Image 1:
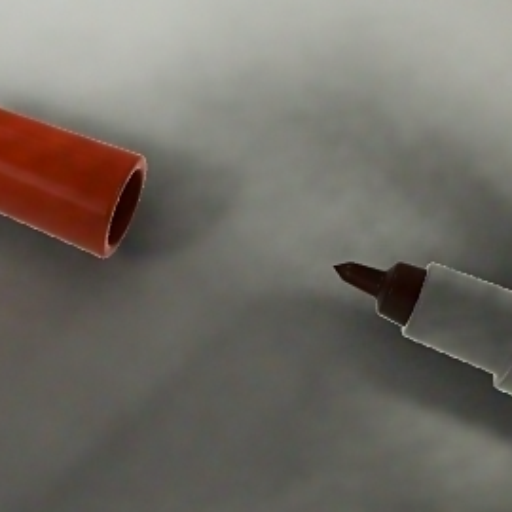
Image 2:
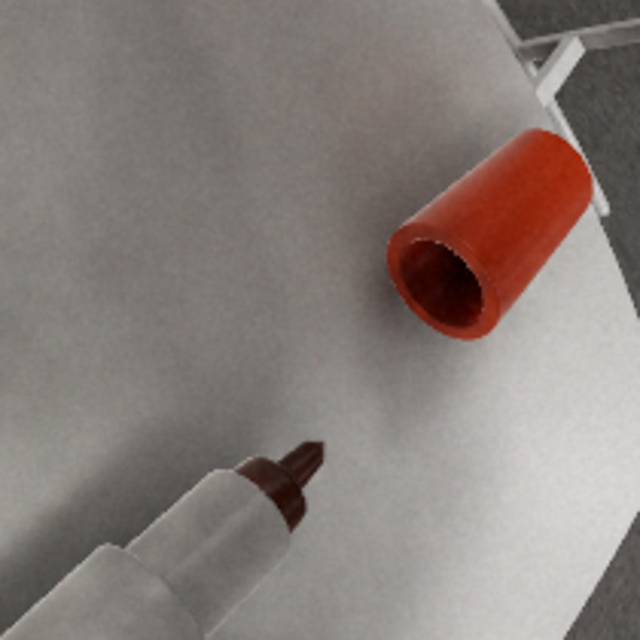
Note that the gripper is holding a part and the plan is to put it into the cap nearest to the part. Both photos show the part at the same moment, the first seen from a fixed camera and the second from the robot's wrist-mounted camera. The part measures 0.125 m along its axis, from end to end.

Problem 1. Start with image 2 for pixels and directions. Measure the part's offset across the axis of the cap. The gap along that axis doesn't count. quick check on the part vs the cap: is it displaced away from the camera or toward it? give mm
toward the camera, 3.2 mm
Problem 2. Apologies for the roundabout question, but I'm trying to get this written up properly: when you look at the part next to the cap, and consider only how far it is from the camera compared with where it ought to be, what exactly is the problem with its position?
It's too close to the camera
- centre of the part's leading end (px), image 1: (333, 266)
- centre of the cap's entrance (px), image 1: (125, 208)
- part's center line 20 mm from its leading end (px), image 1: (471, 319)
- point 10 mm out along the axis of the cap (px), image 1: (187, 231)
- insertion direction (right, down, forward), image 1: [-0.92, -0.36, 0.16]
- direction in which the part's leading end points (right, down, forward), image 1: [-0.92, -0.36, 0.16]
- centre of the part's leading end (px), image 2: (324, 440)
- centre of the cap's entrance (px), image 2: (439, 285)
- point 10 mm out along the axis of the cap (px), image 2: (399, 325)
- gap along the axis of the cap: 31.4 mm
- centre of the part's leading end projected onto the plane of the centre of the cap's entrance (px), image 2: (470, 292)
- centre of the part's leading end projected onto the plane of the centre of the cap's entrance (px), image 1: (128, 187)
